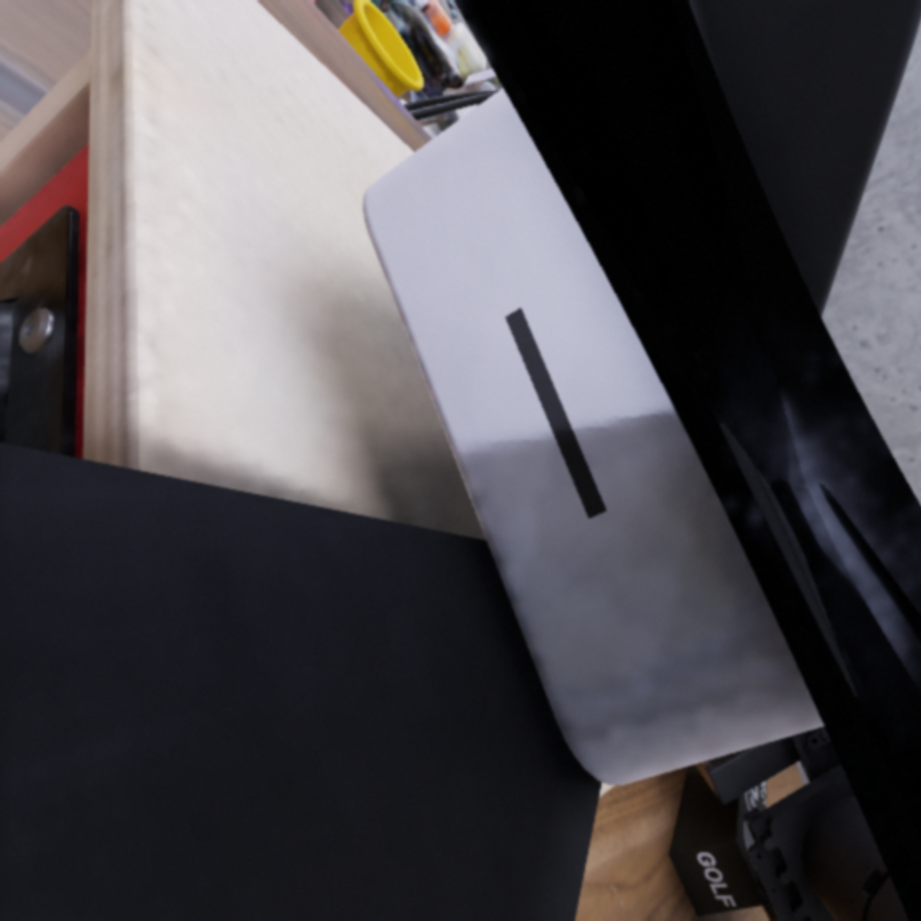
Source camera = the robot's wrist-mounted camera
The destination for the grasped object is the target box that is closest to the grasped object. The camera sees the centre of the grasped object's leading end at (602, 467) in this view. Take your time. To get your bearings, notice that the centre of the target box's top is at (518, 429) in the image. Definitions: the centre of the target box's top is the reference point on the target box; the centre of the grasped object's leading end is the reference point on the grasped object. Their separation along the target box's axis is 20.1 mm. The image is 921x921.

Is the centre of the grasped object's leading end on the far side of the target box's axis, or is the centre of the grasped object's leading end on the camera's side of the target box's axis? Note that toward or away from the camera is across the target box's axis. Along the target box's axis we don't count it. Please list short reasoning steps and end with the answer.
Leading end at (602, 467), target box at (518, 429)
Gap along the axis ≈ 20.1 mm
Pushed straight on, it lands at (515, 506)
Its miss has a component of 37.0 px towards the camera
Scale that way ≈ 2.12 px/mm
Offset = 37.0 / 2.12 = 17.5 mm
Answer: Camera's side
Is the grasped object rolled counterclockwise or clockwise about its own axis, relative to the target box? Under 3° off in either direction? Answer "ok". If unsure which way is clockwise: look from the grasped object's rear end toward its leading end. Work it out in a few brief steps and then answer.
Across its leading end, its midline runs from (527, 290) to (685, 662)
Matched to the target box, that would run from (546, 305) to (673, 673)
So it's rolled about 12° counterclockwise
Answer: Counterclockwise
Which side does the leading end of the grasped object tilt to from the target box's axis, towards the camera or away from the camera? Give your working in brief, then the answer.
If it were straight, the grasped object would be seen about 71° from end-on
It's seen about 73° from end-on
Its rear end leans 73 - 71 = 2° away from the camera, so its leading end points towards the camera
Answer: Towards
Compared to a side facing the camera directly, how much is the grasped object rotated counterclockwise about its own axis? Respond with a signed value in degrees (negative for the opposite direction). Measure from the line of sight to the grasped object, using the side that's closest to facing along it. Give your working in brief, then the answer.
Across its leading end, its midline runs from (527, 290) to (685, 662)
Square to the camera, that would run from (515, 283) to (689, 650)
So it's rolled about 8° clockwise
Answer: -8
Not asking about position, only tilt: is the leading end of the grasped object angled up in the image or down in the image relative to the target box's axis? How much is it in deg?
Down, 1°
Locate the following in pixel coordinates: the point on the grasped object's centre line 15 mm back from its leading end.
(674, 433)
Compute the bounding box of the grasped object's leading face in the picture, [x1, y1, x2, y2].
[329, 160, 720, 833]
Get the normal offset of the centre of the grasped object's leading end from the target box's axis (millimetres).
22.7 mm
